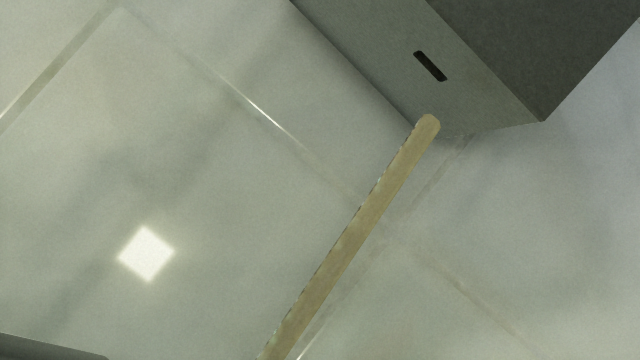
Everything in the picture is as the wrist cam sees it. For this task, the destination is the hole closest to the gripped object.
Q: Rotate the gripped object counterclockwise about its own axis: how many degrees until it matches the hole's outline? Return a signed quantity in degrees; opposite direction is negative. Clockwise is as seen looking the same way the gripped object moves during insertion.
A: 5.4
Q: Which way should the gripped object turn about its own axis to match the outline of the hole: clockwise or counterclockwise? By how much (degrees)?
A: Counterclockwise, 5.4°
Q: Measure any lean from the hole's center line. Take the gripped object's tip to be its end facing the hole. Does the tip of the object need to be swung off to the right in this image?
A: Yes.
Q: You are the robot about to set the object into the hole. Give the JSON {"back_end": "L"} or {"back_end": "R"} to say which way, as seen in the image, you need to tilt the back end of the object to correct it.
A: {"back_end": "L"}
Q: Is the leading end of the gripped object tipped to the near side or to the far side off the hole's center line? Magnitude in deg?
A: Far side, 1.0°
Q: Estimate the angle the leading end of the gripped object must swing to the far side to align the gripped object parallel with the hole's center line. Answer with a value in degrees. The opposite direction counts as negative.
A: -1.0
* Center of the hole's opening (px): (430, 66)
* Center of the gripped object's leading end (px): (434, 117)
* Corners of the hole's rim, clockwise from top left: (411, 53), (419, 49), (448, 79), (440, 82)
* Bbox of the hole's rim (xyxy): [411, 49, 448, 82]
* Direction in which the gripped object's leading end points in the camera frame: [0.57, -0.81, 0.14]
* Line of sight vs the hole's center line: 69.7°
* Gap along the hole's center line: 9.1 mm
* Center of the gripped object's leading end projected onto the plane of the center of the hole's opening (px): (458, 91)
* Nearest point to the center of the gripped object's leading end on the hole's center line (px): (405, 92)
